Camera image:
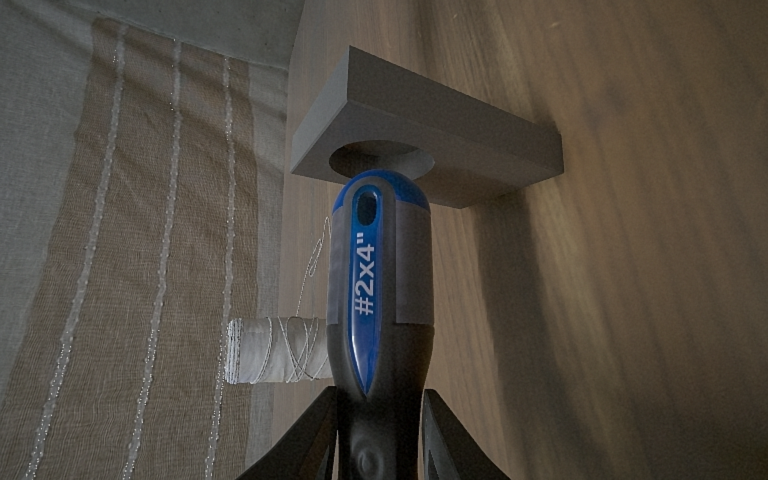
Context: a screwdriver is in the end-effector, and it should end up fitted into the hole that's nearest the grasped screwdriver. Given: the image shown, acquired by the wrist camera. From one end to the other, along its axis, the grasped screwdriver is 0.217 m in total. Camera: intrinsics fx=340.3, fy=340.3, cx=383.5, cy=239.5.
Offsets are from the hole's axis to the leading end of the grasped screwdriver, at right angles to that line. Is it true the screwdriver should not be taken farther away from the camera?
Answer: No
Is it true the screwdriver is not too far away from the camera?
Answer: Yes
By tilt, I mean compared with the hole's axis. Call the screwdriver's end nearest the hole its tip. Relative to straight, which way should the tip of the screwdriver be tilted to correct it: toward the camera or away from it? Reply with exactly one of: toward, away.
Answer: toward
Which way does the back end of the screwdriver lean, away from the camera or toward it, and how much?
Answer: Toward the camera, 7 degrees.
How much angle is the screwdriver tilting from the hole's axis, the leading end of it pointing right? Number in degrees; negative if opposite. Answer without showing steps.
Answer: -1
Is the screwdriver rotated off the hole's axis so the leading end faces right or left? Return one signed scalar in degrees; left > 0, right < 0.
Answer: 1
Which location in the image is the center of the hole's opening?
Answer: [381, 165]
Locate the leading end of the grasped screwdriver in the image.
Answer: [381, 176]
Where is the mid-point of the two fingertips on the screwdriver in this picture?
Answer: [380, 404]
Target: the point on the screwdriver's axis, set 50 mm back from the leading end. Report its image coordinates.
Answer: [379, 318]
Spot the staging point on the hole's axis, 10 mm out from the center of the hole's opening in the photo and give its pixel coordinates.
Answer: [380, 190]
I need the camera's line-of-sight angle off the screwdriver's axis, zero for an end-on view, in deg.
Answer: 62 degrees
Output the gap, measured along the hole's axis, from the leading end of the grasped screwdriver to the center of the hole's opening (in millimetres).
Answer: 5.4 mm
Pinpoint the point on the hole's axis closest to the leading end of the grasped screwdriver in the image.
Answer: [380, 178]
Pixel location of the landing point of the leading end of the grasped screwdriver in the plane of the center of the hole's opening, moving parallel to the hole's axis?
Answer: [382, 162]
